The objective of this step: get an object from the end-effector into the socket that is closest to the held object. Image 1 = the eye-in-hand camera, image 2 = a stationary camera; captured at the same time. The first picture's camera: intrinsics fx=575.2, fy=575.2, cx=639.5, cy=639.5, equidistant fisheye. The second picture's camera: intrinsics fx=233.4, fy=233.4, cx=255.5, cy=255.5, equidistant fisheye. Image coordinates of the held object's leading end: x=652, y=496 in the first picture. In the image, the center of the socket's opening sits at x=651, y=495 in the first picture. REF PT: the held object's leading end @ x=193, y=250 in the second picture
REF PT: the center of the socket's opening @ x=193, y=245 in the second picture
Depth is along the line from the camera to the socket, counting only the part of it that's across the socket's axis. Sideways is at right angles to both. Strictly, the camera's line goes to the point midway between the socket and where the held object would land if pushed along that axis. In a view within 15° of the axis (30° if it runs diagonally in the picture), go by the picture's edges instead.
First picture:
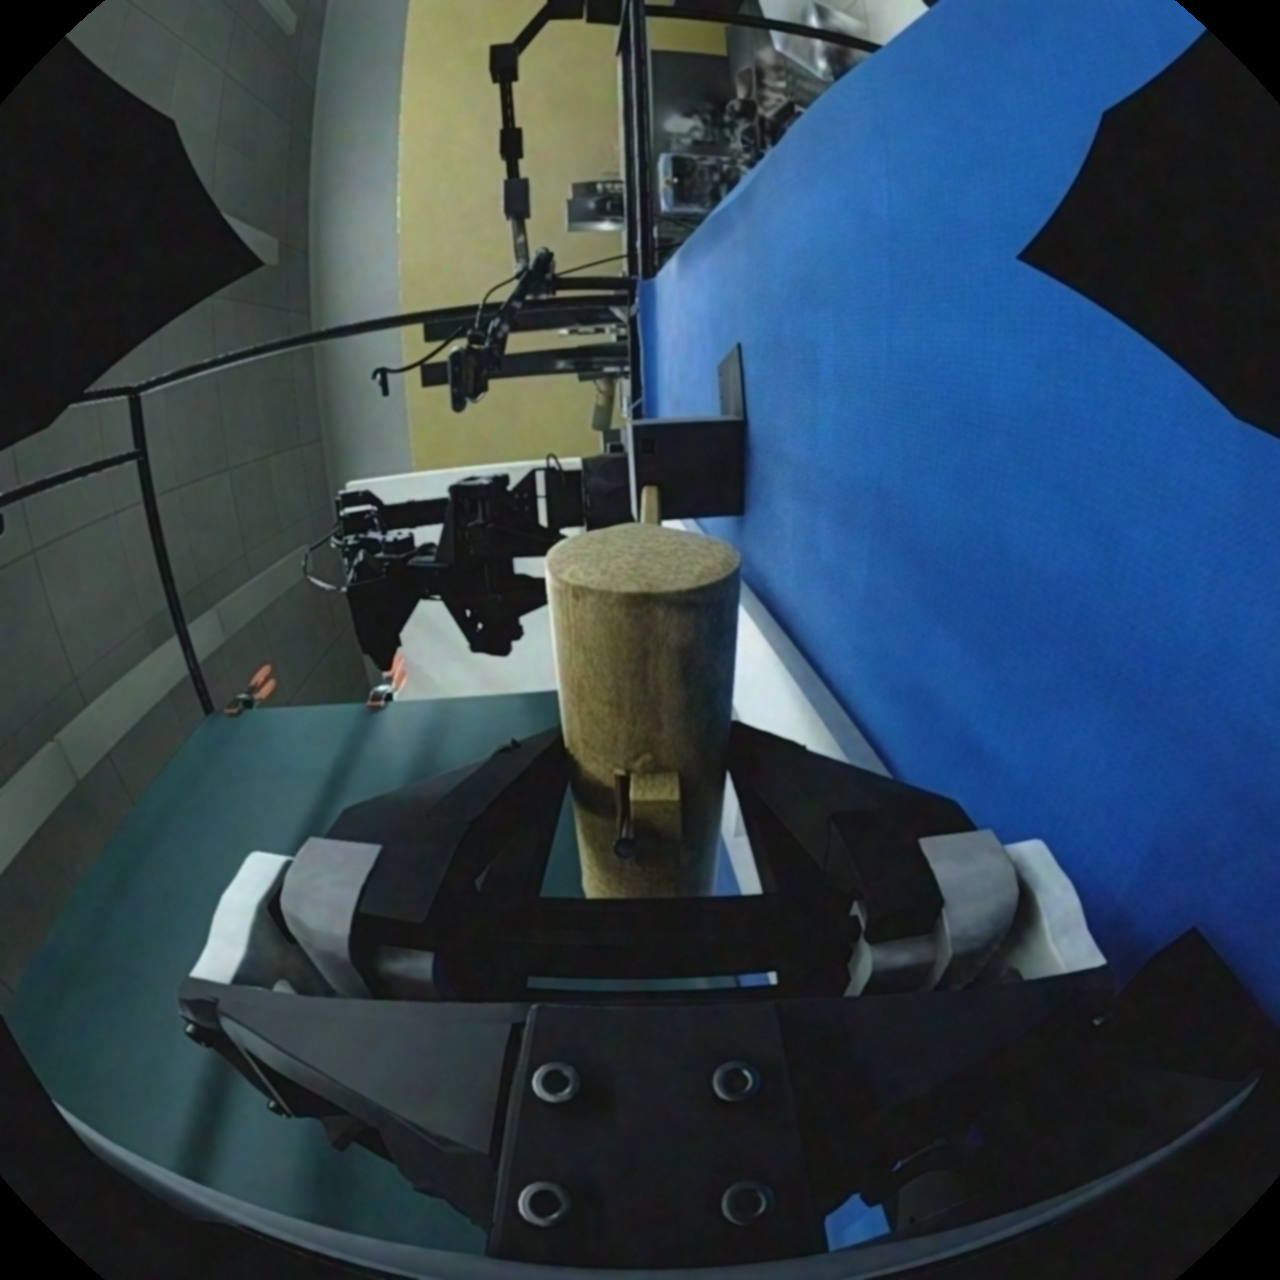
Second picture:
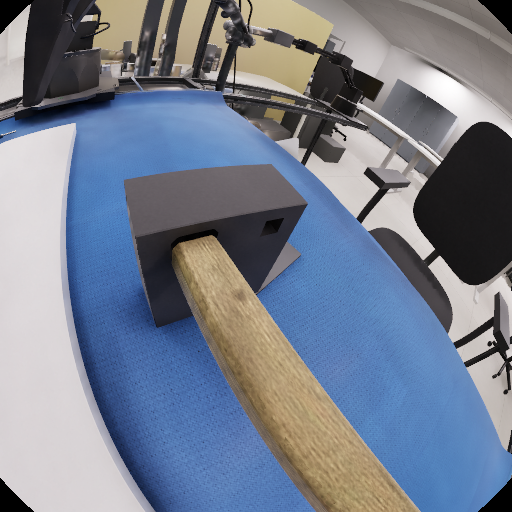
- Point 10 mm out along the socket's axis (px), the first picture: x=653, y=498
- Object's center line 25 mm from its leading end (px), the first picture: x=652, y=506
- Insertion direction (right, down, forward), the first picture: [-0.12, -0.46, 0.88]
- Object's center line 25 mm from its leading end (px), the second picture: x=224, y=305
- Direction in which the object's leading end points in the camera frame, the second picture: [-0.51, -0.67, 0.54]
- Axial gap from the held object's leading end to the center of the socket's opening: 1.8 mm
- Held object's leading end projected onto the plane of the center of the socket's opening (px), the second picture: x=191, y=246
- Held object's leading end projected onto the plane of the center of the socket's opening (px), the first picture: x=651, y=496
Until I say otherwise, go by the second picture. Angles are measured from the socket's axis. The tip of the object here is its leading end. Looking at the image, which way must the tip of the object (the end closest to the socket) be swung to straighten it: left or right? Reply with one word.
right
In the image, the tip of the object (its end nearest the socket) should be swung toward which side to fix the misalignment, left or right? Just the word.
right
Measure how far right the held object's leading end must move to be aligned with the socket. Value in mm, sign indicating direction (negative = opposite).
0.8
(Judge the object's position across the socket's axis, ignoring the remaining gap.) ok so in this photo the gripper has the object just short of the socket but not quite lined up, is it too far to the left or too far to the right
too far to the left
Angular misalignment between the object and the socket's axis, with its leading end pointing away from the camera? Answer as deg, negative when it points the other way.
7.7
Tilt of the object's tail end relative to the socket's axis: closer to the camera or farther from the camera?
Closer
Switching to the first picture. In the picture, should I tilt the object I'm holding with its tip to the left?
Yes
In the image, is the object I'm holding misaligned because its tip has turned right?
Yes
